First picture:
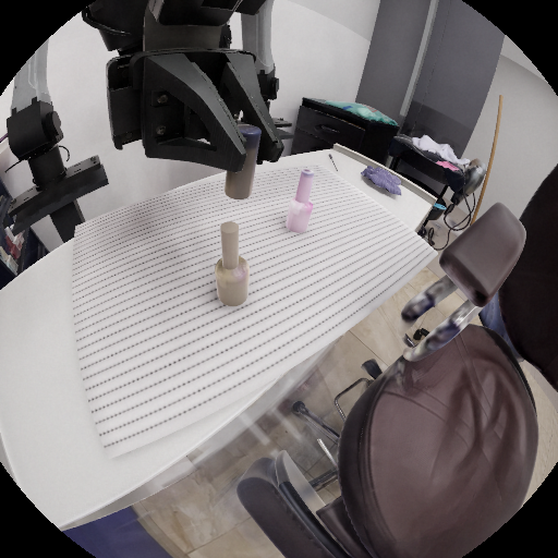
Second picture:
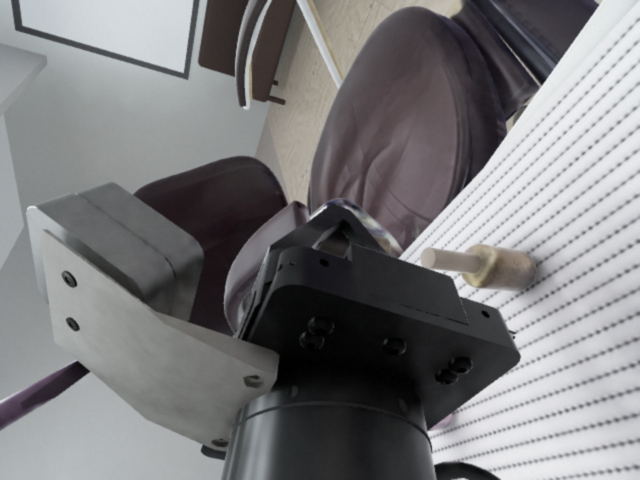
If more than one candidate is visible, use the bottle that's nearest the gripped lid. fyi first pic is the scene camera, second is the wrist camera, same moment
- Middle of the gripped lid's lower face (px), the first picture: (238, 192)
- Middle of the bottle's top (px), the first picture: (229, 227)
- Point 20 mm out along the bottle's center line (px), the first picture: (229, 200)
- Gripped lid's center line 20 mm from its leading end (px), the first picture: (242, 161)
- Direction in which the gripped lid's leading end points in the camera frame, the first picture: [-0.21, 0.55, 0.81]
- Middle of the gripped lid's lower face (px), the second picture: (383, 252)
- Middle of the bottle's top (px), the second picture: (427, 257)
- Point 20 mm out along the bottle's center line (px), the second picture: (397, 254)
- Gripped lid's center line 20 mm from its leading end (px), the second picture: (349, 245)
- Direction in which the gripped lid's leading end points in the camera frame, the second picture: [0.92, 0.20, 0.32]
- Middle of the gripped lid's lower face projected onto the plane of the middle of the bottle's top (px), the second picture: (421, 257)
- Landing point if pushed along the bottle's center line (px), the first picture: (237, 227)
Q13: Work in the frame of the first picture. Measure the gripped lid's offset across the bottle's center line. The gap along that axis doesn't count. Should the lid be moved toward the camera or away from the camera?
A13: away from the camera
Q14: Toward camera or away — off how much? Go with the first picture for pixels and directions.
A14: 1.0 mm toward the camera.
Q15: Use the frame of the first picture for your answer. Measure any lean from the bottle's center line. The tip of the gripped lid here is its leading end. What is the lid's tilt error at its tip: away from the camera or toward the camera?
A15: The tip is off by 5.9° away from the camera.
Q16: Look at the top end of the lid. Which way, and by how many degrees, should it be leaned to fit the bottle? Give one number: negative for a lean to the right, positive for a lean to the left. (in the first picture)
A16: +3.8°
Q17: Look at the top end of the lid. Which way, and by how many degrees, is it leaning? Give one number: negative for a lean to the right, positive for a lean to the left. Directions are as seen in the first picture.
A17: -3.8°
